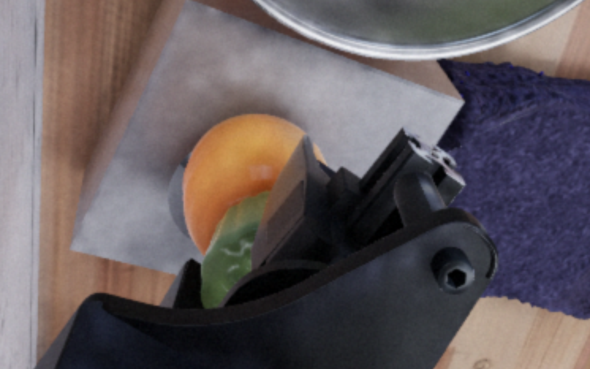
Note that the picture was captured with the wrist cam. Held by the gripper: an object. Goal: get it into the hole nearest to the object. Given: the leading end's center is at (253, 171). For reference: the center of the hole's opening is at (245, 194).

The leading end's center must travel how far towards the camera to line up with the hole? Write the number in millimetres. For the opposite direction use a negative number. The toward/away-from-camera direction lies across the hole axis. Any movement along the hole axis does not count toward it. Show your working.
Leading end at (253, 171), hole at (245, 194)
Gap along the axis ≈ 1.9 mm
Pushed straight in, it lands at (252, 166)
Its miss has a component of 26.4 px towards the camera
Scale that way ≈ 2.81 px/mm
Offset = 26.4 / 2.81 = 9.4 mm
=> -9.4
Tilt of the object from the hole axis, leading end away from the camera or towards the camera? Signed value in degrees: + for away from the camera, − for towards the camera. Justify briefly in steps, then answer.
Leading end at (253, 171)
20 mm back along its center line: (261, 214)
If it were straight, that would be at (262, 223)
The difference has a component of 8.2 px towards the camera
At about 3.08 px/mm, that's 8.2 / 3.08 = 2.7 mm
Its tail end leans asin(2.7 / 20) = 8° that way, so its leading end points away from the camera
=> +8
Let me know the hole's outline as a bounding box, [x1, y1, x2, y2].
[167, 131, 320, 253]
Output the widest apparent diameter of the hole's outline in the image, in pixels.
154 px
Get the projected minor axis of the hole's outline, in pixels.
120 px
